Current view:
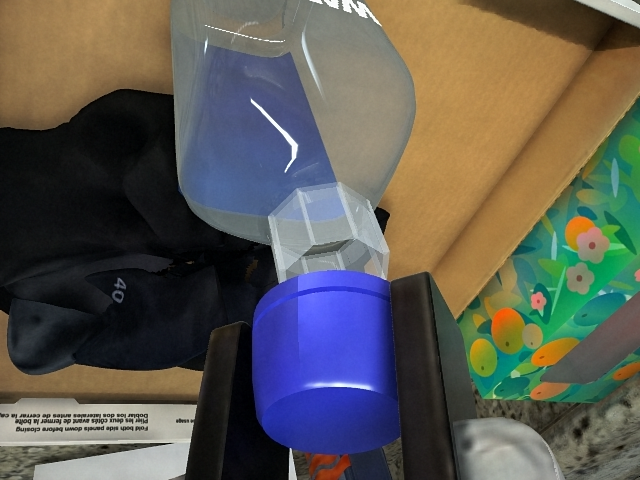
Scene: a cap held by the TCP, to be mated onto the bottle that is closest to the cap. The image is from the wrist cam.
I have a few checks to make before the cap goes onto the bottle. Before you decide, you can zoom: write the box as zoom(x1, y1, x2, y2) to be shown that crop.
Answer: zoom(130, 90, 520, 480)
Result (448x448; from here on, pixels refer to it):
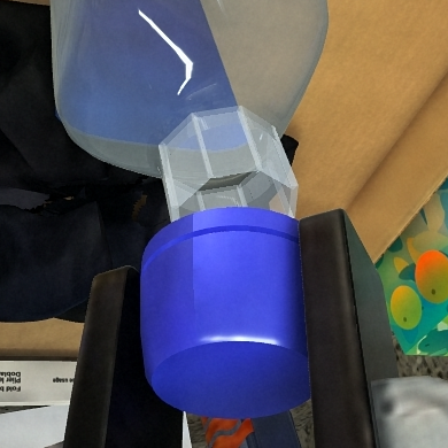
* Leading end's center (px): [234, 263]
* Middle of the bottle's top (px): [235, 213]
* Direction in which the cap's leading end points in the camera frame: [0.00, -0.72, 0.69]
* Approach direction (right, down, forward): [-0.20, -0.69, 0.69]
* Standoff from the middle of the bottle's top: 14 mm
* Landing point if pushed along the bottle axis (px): [217, 202]

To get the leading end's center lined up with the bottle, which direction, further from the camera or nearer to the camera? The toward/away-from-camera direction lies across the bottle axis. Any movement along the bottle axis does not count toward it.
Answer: Further

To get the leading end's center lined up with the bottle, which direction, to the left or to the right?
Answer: Right

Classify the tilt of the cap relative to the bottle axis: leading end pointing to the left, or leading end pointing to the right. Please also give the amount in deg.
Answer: 12° right

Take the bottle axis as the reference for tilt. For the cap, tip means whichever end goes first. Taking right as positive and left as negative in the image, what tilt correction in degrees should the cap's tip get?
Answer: -12°
